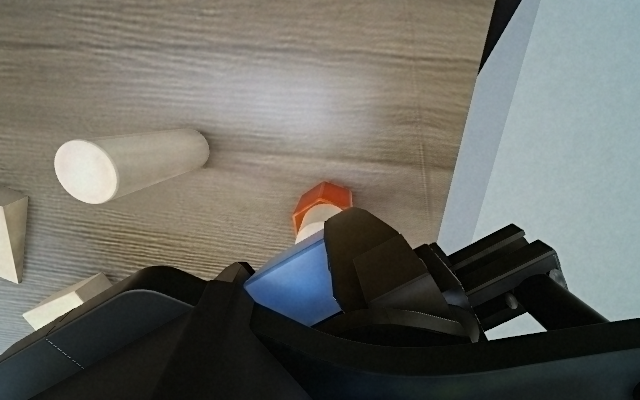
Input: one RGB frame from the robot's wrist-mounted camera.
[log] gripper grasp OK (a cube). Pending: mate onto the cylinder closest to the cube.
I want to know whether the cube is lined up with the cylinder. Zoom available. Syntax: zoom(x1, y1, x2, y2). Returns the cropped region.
zoom(180, 120, 430, 370)
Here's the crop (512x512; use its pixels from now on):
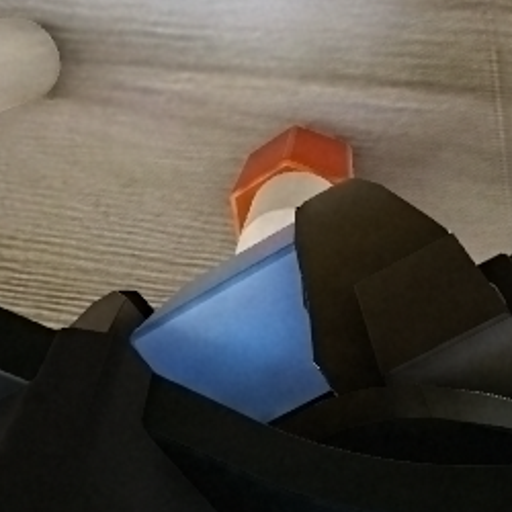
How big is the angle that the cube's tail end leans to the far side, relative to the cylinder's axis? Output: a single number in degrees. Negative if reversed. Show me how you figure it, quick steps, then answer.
Leading end at (283,312)
20 mm back along its center line: (268,352)
If it were straight, that would be at (272,382)
The difference has a component of 26.5 px to the near side
At about 5.34 px/mm, that's 26.5 / 5.34 = 5.0 mm
Its tail end leans asin(5.0 / 20) = 14° that way, so its leading end points to the far side
So: -14
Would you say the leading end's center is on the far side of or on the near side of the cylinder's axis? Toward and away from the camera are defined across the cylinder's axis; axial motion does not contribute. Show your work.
Leading end at (283,312), cylinder at (291,261)
Gap along the axis ≈ 36.9 mm
Pushed straight on, it lands at (296,230)
Its miss has a component of 31.9 px to the near side
Scale that way ≈ 3.6 px/mm
Offset = 31.9 / 3.6 = 8.9 mm
So: Near side
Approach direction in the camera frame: [0.08, -0.31, 0.95]
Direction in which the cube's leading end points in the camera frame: [0.11, -0.06, 0.99]
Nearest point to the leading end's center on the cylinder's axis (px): (277,351)
